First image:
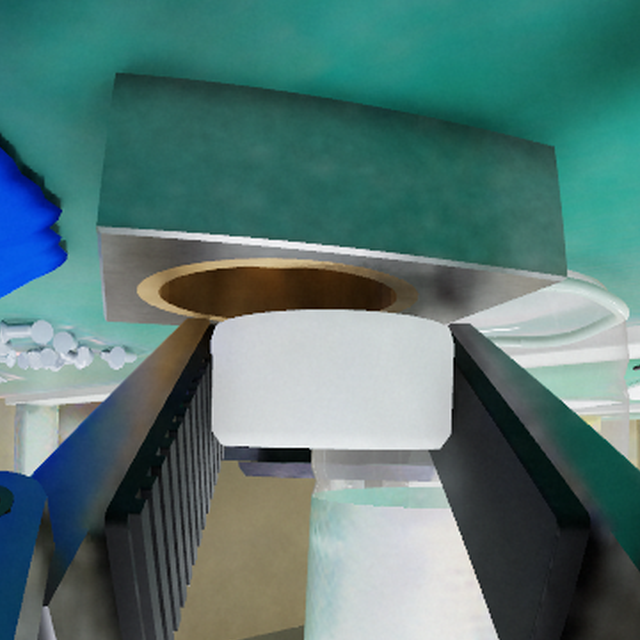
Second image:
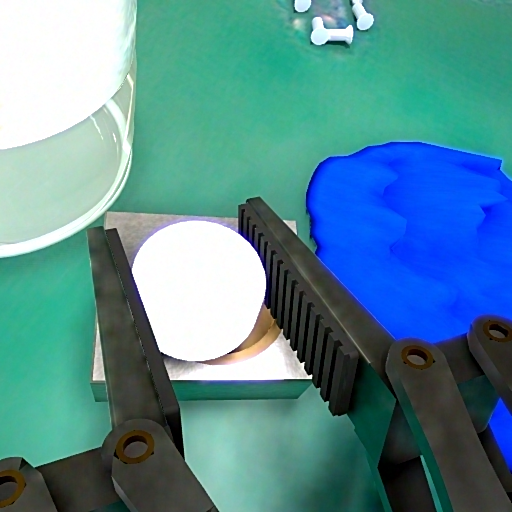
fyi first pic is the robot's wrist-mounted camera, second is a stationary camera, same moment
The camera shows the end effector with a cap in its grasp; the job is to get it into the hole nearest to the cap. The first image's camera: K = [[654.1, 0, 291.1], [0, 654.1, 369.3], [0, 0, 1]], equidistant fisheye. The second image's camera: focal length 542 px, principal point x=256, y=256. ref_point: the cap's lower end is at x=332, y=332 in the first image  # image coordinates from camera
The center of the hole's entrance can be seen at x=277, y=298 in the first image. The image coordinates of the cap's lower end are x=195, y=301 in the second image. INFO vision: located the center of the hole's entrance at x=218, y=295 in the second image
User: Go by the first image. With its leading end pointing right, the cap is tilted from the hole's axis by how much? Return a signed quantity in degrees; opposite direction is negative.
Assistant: 0
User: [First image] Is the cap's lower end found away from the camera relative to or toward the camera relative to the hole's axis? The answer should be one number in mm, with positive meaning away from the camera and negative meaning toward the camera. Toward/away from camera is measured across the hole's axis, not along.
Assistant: -3
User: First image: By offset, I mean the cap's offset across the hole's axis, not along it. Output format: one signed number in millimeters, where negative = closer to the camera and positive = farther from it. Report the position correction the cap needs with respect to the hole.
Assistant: 3
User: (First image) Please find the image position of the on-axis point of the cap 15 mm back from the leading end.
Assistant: x=331, y=433
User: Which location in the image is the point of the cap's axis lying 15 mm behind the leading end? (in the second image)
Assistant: x=200, y=277
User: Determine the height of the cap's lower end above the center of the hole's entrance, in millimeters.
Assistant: 6 mm
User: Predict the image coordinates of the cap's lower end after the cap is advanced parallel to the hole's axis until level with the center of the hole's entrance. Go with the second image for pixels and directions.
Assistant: x=193, y=309
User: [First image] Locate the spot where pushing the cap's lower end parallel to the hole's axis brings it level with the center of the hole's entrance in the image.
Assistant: x=332, y=295
